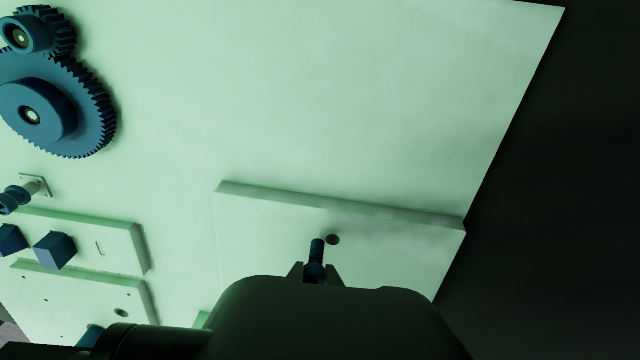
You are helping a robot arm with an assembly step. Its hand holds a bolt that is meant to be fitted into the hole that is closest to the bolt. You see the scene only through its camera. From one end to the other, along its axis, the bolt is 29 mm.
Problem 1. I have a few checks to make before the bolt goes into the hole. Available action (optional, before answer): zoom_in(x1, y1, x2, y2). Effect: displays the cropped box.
zoom_in(260, 190, 360, 290)
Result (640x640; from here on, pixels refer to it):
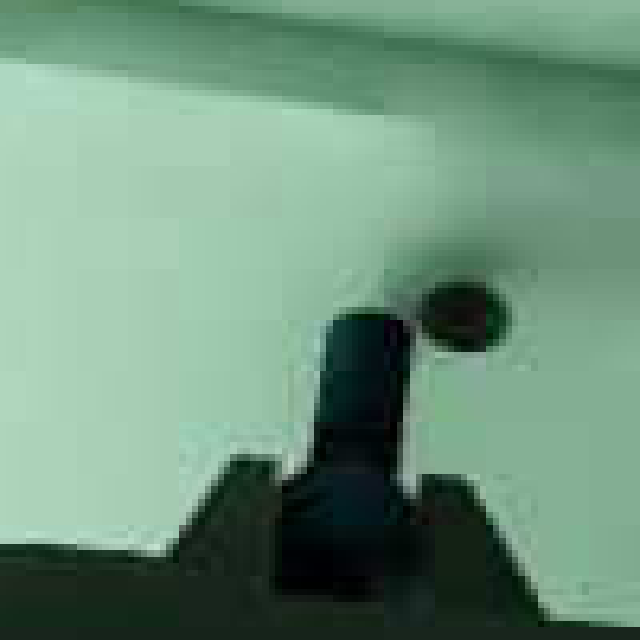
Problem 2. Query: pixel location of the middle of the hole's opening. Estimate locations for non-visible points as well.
[464, 318]
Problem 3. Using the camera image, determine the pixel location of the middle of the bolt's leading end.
[370, 334]
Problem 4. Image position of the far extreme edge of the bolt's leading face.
[367, 364]
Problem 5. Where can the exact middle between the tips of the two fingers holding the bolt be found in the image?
[329, 508]
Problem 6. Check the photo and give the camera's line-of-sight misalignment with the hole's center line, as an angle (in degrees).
44
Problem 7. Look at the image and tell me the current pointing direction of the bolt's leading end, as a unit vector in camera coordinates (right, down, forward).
[0.10, -0.58, 0.81]
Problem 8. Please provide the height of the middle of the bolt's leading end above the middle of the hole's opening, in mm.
4.0
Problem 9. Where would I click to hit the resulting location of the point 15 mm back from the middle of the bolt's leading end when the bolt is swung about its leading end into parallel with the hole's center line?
[351, 454]
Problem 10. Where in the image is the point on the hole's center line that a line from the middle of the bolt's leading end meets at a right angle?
[461, 348]
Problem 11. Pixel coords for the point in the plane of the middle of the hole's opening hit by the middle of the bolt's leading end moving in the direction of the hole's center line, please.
[375, 305]
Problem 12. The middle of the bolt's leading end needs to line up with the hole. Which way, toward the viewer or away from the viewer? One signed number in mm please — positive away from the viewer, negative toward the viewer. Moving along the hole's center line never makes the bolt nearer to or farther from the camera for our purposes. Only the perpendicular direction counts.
0.1
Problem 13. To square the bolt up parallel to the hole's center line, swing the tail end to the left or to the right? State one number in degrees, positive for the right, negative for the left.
0
